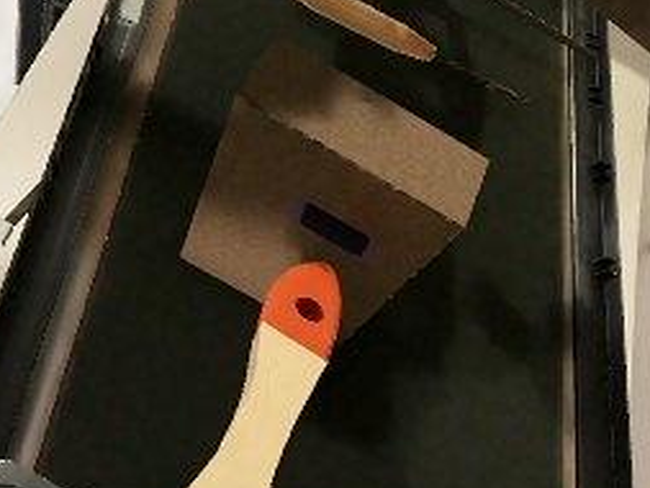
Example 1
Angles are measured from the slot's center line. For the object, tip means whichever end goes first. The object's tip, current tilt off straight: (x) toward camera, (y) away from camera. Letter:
y
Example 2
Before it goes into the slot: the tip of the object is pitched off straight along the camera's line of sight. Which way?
Away from the lens
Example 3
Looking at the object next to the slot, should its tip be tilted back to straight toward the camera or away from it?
Its tip should be tilted back toward the camera.
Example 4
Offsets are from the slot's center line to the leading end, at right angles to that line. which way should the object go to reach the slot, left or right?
left
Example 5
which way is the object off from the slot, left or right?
right
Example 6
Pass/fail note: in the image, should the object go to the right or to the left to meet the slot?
To the left
